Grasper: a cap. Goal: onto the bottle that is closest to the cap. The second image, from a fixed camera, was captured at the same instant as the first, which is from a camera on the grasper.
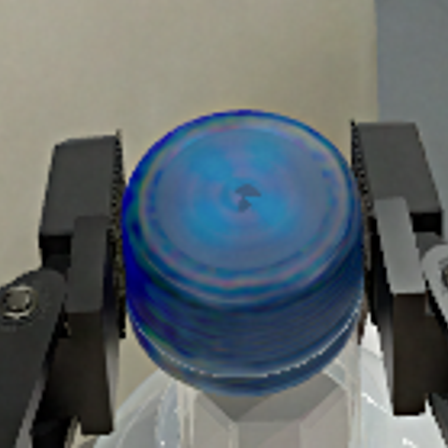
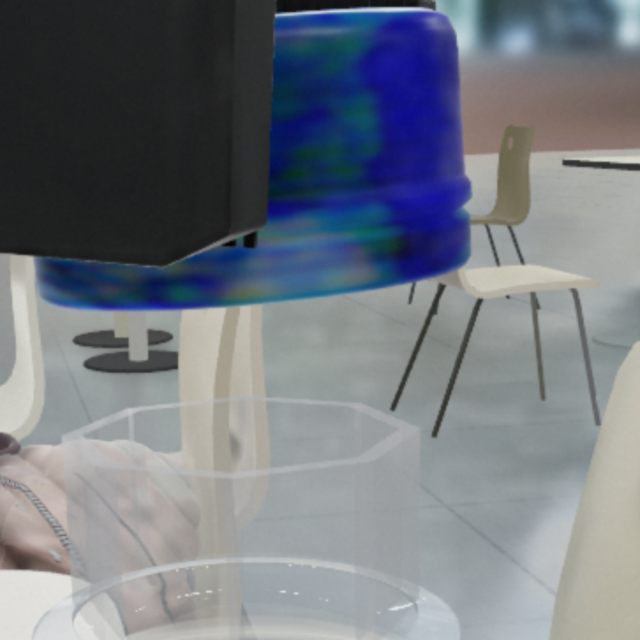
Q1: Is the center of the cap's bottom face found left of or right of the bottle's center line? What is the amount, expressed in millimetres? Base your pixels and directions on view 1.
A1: 2.8 mm left
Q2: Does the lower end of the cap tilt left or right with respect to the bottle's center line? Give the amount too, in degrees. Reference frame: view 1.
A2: 1° left
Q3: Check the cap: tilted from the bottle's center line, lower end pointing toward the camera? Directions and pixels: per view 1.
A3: no
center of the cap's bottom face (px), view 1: [244, 287]
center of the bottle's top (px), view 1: [267, 346]
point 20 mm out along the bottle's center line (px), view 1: [262, 236]
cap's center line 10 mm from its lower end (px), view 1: [242, 234]
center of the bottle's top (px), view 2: [239, 432]
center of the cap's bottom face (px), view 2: [253, 278]
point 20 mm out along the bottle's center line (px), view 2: [231, 152]
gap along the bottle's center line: 11.0 mm
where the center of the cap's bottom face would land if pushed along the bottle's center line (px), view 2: [257, 424]
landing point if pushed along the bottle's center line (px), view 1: [247, 345]
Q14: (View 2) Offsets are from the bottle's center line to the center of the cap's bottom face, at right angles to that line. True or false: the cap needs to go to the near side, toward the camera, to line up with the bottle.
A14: True
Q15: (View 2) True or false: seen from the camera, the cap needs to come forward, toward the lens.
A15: True
